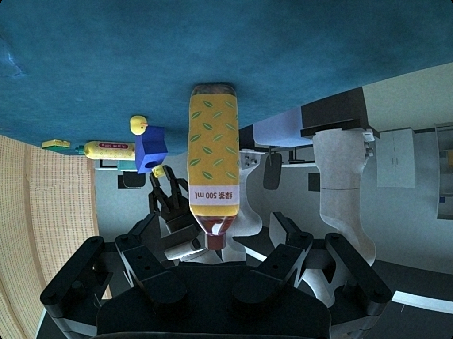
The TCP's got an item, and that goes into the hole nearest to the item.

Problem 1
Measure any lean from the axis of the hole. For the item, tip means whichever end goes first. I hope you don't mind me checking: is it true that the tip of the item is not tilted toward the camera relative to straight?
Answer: No

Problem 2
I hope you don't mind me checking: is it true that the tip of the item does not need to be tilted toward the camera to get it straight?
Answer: Yes

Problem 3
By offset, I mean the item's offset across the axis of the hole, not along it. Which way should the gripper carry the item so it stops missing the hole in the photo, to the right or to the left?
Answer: It should carry it to the left.

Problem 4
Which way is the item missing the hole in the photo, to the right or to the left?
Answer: It's missing it to the right.

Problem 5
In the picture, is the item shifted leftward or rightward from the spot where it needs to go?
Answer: It's shifted rightward.
